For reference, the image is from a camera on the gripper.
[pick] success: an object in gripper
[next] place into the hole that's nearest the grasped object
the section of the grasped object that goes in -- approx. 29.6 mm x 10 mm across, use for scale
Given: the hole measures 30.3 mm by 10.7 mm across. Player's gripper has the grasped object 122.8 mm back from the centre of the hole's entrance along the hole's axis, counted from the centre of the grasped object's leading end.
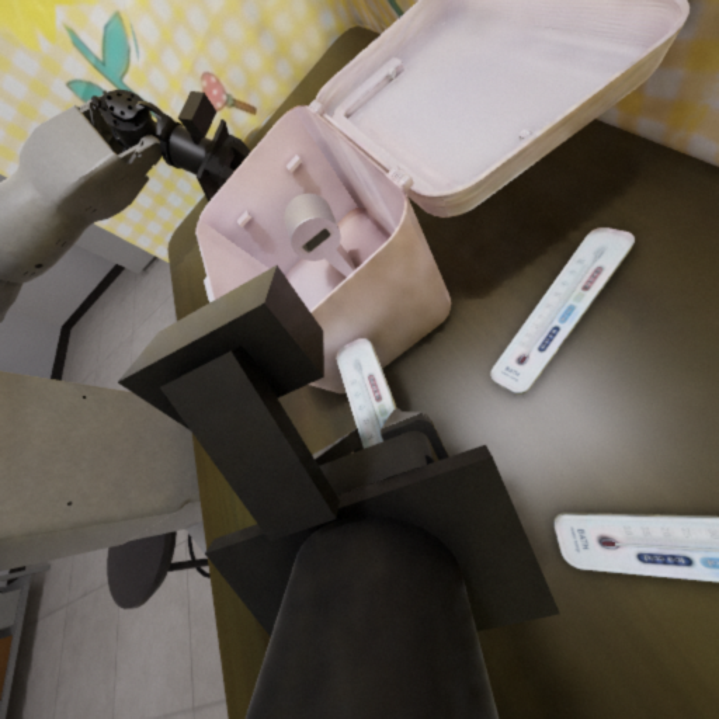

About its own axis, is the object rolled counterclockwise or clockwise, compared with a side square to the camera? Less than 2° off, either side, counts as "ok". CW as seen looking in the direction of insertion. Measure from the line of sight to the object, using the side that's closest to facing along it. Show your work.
Across its leading end, its midline runs from (340,350) to (364,338)
Square to the camera, that would run from (339,349) to (365,340)
So it's rolled about 13° counterclockwise
Answer: counterclockwise

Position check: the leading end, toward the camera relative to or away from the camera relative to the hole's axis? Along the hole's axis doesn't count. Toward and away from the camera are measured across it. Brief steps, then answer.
Leading end at (352,344), hole at (316,240)
Gap along the axis ≈ 122.8 mm
Pushed straight in, it lands at (317,243)
Its miss has a component of 2.4 px away from the camera
Scale that way ≈ 0.87 px/mm
Offset = 2.4 / 0.87 = 2.8 mm
Answer: away

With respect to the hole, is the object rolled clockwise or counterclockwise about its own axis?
clockwise

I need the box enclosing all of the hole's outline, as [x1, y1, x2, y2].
[301, 227, 331, 253]

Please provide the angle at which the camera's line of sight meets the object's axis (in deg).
61°

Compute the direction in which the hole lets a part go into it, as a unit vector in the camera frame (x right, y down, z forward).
[-0.29, -0.84, 0.46]

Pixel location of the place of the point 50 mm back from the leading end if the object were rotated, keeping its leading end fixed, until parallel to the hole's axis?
(372,402)
